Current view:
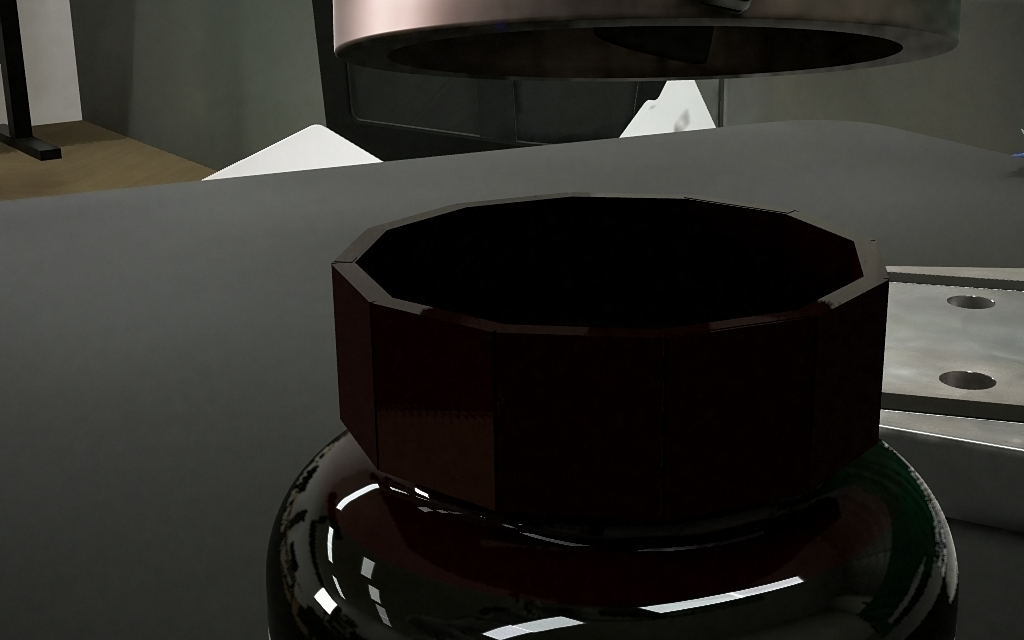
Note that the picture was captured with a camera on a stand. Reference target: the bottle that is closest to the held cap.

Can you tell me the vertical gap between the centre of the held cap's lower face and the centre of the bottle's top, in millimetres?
16 mm
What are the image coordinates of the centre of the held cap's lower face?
[640, 56]
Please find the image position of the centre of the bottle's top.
[608, 250]
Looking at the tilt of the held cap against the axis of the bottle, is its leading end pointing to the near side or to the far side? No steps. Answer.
Near side
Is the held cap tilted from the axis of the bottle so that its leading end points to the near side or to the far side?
Near side
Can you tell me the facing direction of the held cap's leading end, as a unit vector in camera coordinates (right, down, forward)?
[0.01, 1.00, 0.09]
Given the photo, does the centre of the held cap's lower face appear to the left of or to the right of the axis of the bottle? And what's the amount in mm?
Right, 3 mm
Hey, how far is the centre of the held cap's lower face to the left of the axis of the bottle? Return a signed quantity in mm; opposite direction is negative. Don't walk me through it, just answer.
-3
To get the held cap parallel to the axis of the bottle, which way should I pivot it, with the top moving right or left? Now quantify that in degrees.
Right, 1°
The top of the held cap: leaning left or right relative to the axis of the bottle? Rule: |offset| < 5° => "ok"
ok
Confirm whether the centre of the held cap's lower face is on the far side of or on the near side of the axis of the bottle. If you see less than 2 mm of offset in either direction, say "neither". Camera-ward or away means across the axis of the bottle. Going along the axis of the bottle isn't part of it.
Far side
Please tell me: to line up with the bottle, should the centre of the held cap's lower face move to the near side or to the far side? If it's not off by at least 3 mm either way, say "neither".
Near side
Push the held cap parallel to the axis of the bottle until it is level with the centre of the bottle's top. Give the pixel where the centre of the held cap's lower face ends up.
[638, 230]
